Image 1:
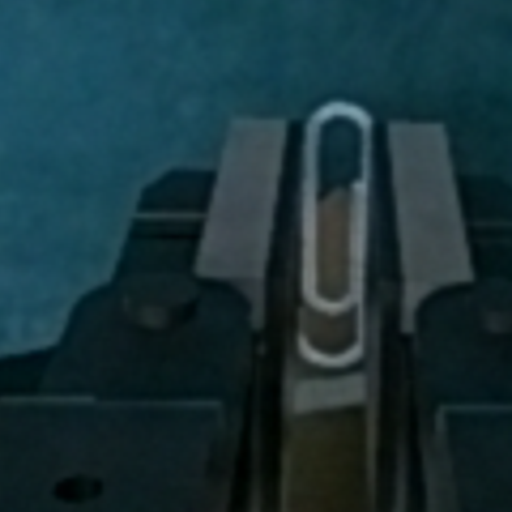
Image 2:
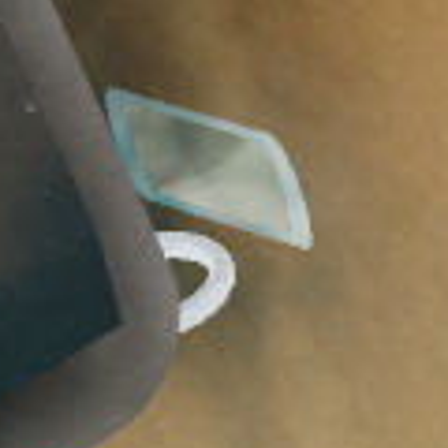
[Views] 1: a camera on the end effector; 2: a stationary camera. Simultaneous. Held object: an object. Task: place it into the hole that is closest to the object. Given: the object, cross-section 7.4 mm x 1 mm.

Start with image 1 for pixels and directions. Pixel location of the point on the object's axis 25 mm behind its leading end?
(336, 133)

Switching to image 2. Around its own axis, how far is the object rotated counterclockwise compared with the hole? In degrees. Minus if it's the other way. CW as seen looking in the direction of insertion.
-6

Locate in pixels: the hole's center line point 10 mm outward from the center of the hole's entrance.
(9, 281)

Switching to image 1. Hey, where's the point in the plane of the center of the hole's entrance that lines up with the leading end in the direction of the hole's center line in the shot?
(331, 372)

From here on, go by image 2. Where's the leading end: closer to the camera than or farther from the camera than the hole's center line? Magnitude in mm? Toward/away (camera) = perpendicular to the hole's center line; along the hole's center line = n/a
farther, 0.9 mm

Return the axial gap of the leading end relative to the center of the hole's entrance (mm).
0.8 mm

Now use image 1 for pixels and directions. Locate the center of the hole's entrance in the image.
(336, 391)

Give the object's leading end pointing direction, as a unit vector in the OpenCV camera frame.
[-0.05, 0.93, 0.37]

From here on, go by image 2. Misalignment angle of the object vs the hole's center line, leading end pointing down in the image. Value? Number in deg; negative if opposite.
4

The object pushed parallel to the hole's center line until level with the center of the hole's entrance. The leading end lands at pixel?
(238, 241)

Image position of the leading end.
(223, 250)

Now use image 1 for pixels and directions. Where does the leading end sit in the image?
(329, 366)

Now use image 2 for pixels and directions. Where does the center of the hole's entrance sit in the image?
(207, 167)

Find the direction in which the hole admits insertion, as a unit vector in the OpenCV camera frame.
[0.77, -0.46, 0.44]

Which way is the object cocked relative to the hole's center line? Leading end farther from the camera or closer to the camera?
closer
